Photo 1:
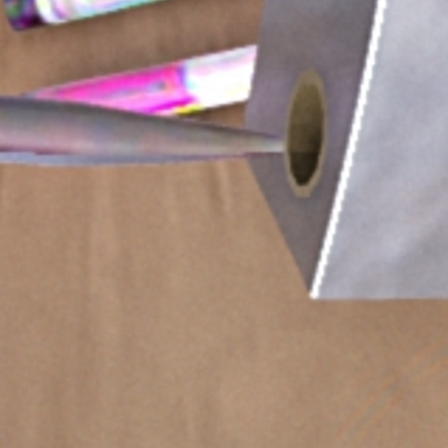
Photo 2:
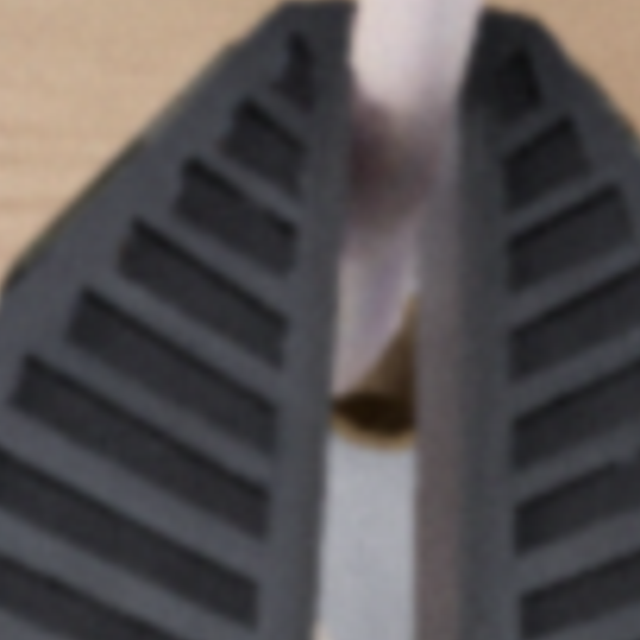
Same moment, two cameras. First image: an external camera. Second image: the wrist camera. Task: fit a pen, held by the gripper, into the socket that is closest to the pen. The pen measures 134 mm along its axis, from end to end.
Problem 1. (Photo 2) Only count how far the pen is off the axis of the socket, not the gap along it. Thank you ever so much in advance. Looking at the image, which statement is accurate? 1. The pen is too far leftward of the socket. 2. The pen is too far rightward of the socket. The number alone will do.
1
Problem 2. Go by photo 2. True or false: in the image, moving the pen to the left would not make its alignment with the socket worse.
False
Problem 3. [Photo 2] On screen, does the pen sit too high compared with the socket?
No
